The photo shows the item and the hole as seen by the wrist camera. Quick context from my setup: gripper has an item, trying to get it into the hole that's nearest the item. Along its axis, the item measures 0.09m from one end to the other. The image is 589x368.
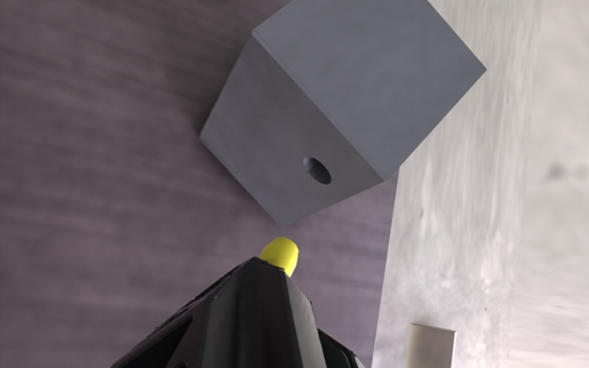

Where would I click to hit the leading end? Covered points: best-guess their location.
[285, 248]
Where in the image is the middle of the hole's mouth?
[317, 170]
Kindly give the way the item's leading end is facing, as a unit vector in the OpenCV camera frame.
[0.36, -0.54, 0.76]
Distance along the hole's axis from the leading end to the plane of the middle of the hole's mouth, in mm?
21 mm
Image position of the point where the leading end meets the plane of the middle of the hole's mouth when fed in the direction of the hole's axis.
[339, 190]
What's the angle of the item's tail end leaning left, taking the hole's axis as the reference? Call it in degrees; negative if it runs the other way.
-9
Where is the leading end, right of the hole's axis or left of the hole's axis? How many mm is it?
right, 8 mm
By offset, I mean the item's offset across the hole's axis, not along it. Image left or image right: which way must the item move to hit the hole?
Image left
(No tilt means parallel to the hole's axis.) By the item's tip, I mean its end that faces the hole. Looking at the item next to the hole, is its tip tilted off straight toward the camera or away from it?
Its tip is tilted off away from the camera.
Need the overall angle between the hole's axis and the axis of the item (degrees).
27 degrees
